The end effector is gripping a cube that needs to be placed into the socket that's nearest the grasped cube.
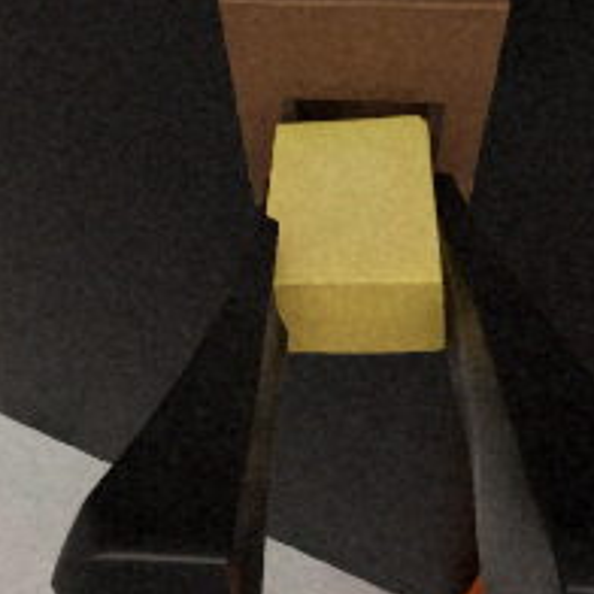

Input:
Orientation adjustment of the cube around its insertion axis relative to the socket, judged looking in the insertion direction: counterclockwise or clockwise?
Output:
clockwise
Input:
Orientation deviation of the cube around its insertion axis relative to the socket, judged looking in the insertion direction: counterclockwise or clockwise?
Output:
counterclockwise
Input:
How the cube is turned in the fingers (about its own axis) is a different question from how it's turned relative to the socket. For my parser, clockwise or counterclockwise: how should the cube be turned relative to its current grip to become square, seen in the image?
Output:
clockwise
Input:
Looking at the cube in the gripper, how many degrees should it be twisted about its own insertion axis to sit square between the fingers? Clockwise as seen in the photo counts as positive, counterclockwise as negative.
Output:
8°
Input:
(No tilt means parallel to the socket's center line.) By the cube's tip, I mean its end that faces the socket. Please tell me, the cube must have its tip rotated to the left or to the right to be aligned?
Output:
To the right.
